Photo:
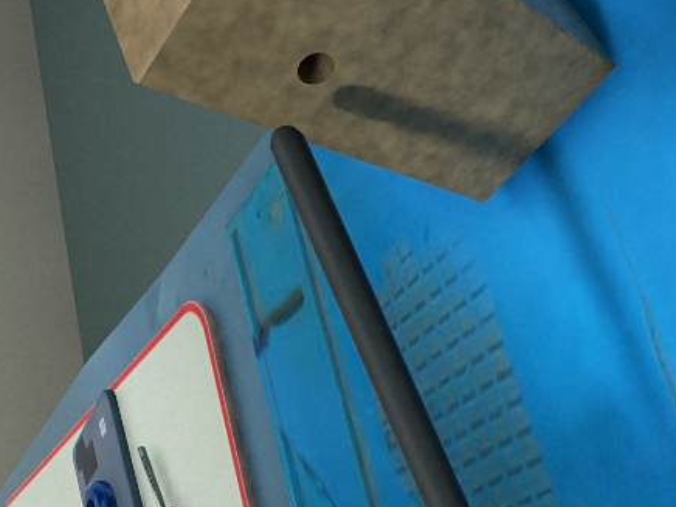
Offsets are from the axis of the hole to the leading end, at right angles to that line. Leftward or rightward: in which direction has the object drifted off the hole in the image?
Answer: Leftward

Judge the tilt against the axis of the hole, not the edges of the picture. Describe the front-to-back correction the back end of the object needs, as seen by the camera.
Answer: Leaning toward the camera

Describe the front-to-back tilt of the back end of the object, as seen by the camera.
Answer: Leaning away from the camera

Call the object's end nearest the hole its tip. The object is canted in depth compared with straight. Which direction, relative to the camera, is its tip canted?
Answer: Toward the camera

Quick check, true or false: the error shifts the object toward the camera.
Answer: True
